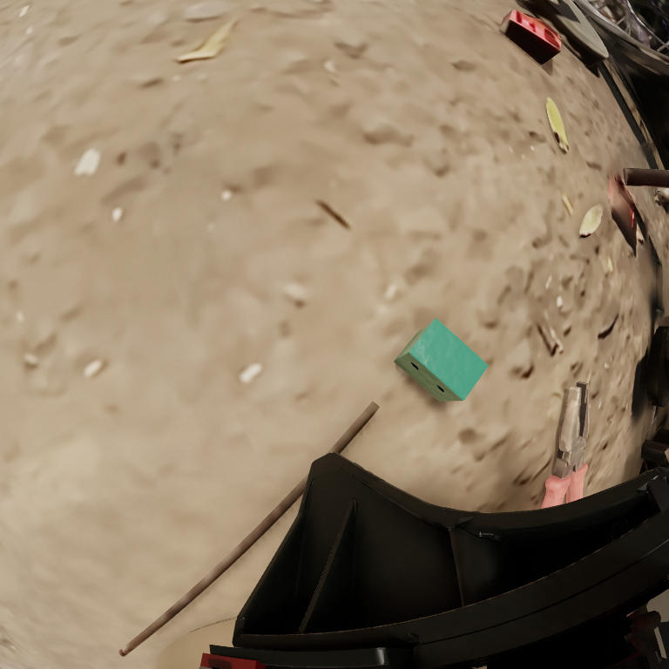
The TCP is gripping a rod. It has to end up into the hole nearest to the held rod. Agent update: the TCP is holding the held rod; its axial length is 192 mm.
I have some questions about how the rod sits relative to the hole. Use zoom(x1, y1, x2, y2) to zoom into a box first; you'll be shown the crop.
zoom(290, 330, 440, 480)
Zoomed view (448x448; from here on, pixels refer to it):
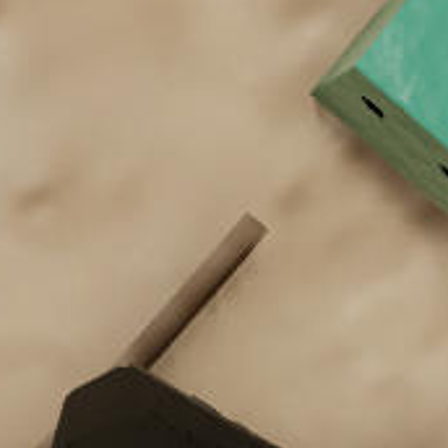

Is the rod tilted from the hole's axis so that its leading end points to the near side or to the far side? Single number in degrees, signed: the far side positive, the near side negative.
4.9
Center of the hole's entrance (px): [372, 106]
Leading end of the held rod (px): [260, 223]
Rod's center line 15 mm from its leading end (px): [190, 303]
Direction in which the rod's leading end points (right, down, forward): [0.66, -0.70, 0.25]
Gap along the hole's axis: 23.6 mm
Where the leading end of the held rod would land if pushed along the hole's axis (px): [363, 99]
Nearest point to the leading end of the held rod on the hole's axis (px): [269, 231]
